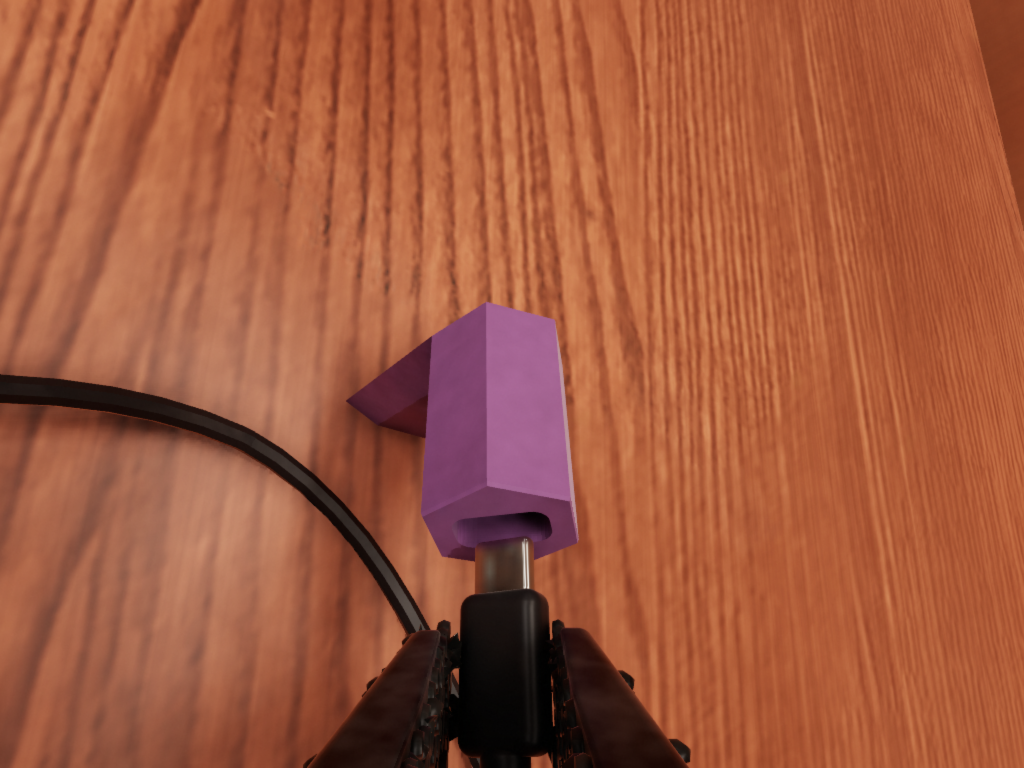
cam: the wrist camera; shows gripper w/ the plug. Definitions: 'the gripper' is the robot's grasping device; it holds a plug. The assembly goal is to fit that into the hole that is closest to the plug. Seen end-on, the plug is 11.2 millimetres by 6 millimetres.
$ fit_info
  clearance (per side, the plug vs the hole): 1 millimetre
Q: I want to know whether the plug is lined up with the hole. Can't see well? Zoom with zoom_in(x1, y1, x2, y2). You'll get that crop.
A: zoom_in(320, 378, 710, 768)
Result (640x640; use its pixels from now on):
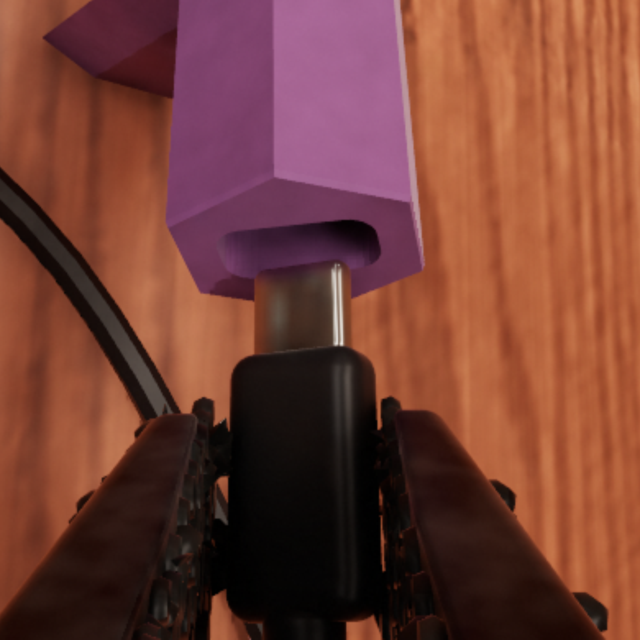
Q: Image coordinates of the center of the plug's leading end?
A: x=302, y=265
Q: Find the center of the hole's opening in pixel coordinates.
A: x=299, y=250
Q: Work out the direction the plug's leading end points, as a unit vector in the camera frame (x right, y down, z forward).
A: [-0.01, -0.88, 0.47]
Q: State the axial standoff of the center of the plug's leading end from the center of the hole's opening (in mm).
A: 1.4
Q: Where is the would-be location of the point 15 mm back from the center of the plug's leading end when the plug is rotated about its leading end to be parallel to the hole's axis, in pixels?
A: x=305, y=448
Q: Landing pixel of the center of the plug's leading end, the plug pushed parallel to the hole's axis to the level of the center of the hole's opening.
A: x=301, y=249
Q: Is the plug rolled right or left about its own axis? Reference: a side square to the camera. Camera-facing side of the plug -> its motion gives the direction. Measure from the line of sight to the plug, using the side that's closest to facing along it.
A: Left
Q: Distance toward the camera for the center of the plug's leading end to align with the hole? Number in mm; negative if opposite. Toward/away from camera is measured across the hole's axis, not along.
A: 0.0
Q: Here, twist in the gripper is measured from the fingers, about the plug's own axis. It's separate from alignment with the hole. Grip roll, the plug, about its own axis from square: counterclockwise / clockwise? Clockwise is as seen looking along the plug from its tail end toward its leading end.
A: Counterclockwise
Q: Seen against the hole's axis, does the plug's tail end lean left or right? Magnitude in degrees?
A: 1° left
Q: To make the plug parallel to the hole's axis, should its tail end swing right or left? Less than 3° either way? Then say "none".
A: none
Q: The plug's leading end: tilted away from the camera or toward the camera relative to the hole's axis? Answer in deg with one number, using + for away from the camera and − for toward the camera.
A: -13
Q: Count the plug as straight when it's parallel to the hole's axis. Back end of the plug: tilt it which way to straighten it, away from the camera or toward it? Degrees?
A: Toward the camera, 13°
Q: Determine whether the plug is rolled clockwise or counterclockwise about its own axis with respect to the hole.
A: Counterclockwise
